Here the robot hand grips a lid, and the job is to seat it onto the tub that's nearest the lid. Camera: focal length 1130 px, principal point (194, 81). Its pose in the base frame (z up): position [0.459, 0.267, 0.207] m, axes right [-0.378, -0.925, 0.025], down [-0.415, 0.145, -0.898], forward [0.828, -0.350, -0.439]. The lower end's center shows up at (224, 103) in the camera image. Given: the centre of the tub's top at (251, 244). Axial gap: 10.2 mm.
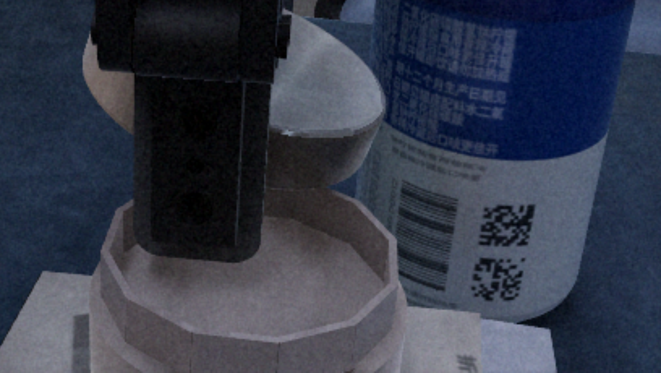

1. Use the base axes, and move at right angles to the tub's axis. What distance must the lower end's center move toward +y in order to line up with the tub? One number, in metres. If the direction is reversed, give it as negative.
0.0087

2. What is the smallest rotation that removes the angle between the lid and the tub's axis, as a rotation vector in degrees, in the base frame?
[-15, 7, 0]

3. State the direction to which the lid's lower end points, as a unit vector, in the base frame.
[0.13, 0.26, -0.96]

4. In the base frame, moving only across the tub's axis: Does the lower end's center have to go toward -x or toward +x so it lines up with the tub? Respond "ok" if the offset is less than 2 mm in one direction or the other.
-x

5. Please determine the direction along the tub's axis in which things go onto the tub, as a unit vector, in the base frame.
[0.00, 0.00, -1.00]

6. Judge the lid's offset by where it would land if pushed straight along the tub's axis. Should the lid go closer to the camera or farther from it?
Closer

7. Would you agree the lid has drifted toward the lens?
No

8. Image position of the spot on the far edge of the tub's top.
(252, 168)

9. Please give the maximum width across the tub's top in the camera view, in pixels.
297 px

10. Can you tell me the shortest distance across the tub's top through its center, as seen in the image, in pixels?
169 px

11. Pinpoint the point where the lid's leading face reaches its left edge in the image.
(82, 58)

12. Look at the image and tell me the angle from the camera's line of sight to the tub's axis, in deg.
56°

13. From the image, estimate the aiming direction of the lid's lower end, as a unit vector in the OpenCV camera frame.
[-0.31, 0.85, 0.44]

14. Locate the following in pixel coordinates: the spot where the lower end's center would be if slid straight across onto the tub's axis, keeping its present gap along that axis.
(254, 194)

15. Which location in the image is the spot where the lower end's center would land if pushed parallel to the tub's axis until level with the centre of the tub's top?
(222, 149)
